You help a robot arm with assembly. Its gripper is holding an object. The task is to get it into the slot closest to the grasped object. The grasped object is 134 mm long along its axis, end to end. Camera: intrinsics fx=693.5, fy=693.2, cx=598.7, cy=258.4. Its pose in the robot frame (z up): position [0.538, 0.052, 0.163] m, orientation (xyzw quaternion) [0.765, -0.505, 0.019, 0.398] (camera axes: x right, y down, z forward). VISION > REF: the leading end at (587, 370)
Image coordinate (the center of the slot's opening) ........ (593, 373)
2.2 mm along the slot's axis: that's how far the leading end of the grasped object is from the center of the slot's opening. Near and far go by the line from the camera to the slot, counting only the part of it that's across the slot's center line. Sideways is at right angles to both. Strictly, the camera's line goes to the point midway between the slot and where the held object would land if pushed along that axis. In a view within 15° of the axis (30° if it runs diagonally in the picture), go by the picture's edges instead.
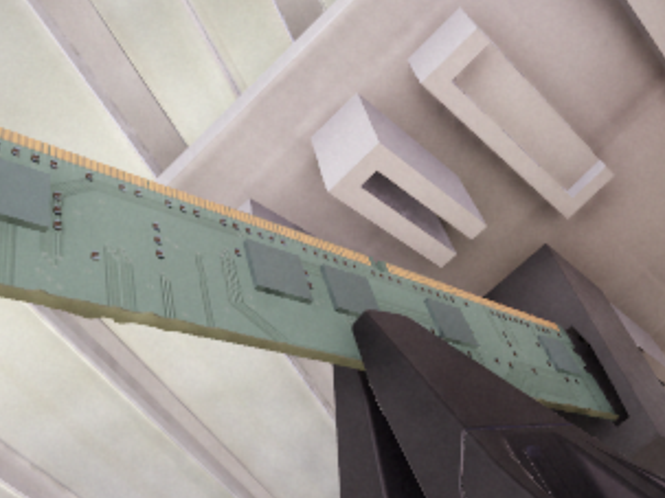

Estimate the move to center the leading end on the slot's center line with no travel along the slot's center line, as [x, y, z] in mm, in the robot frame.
[0.2, -0.1, 0.0]
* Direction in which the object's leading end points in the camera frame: [0.57, 0.29, 0.77]

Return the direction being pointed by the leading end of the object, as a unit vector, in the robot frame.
[-0.24, -0.96, -0.11]
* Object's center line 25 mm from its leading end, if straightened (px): (530, 332)

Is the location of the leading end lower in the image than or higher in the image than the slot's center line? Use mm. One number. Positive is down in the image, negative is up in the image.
0.2

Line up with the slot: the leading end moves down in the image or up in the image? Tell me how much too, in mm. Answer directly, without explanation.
0.2 mm up

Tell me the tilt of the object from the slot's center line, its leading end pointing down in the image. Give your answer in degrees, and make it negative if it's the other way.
-10.3
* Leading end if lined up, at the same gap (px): (588, 370)
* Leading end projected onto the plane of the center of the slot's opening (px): (592, 373)
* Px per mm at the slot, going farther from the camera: 3.1
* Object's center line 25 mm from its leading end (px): (524, 352)
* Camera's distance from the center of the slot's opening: 18.1 cm
